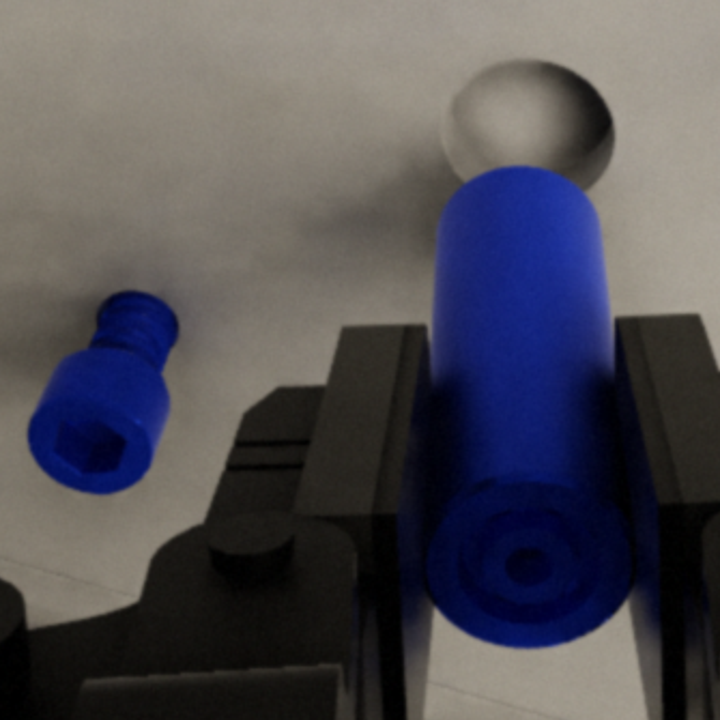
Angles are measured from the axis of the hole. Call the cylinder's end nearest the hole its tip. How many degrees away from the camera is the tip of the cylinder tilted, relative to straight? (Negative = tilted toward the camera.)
5.4°
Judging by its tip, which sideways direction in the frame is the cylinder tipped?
Left
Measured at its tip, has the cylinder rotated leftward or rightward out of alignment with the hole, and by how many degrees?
Leftward, 4.4°
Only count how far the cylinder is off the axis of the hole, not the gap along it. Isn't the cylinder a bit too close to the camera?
No
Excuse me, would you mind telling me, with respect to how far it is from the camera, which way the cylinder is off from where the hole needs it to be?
Too far from the camera
